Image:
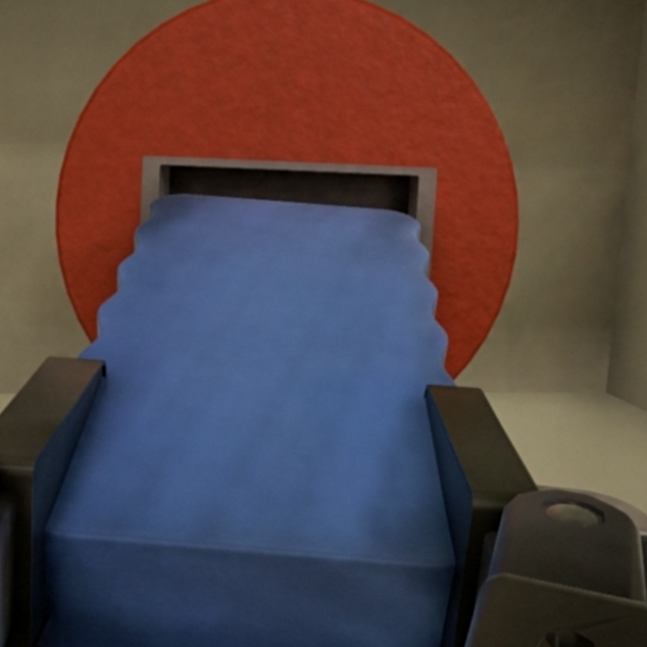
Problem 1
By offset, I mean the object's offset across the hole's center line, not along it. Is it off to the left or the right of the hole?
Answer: left

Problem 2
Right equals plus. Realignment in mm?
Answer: 1 mm

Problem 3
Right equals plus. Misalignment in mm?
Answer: -1 mm

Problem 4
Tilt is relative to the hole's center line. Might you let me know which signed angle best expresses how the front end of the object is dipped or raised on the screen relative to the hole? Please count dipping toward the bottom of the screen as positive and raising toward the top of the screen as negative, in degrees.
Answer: -18°

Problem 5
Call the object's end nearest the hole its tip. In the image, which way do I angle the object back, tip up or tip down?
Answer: Tip down

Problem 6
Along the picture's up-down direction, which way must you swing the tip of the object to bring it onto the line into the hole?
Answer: Downward

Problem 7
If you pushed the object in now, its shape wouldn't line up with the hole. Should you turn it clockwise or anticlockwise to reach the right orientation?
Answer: Turn it anticlockwise.

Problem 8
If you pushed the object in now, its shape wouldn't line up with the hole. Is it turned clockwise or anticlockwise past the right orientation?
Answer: It's turned clockwise past it.

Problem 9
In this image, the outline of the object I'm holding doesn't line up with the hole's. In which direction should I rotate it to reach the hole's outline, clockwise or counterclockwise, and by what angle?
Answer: Counterclockwise, 2°.

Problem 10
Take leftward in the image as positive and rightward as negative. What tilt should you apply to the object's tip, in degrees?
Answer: 2°

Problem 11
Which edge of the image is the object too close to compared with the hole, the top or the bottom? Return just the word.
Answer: bottom

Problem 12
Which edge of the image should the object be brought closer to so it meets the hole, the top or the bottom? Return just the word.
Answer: top

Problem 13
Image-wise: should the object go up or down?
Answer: Up
